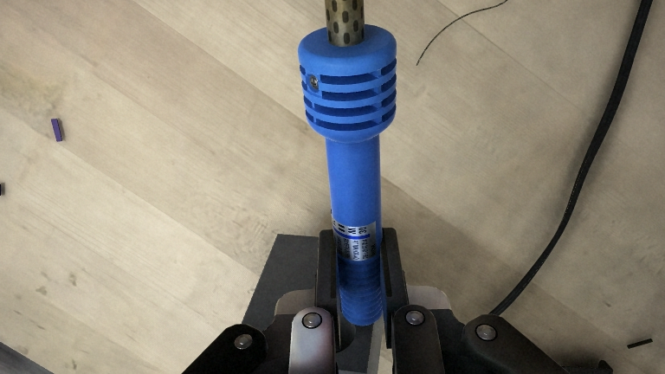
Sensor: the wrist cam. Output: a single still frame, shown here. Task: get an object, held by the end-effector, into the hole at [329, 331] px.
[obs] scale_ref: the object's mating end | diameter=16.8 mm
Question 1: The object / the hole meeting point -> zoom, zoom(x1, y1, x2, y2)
zoom(260, 174, 460, 374)
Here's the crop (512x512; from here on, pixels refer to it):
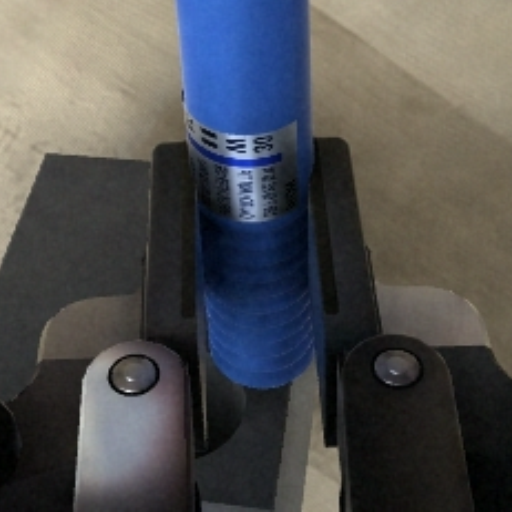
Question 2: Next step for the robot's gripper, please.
Move the object 1.42 cm left. Then push it straight in.
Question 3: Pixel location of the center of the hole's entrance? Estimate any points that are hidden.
(178, 402)
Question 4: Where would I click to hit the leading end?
(262, 344)
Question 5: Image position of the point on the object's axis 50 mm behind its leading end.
(248, 108)
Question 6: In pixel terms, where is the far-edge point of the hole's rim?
(175, 347)
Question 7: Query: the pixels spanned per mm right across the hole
6.2
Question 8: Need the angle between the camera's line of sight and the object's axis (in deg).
37°
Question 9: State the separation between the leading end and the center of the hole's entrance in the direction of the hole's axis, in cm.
1.13 cm
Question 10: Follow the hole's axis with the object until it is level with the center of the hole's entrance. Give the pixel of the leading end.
(264, 389)
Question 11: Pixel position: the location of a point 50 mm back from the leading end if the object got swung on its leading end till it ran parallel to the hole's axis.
(251, 100)
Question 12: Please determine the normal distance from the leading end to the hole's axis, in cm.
1.42 cm
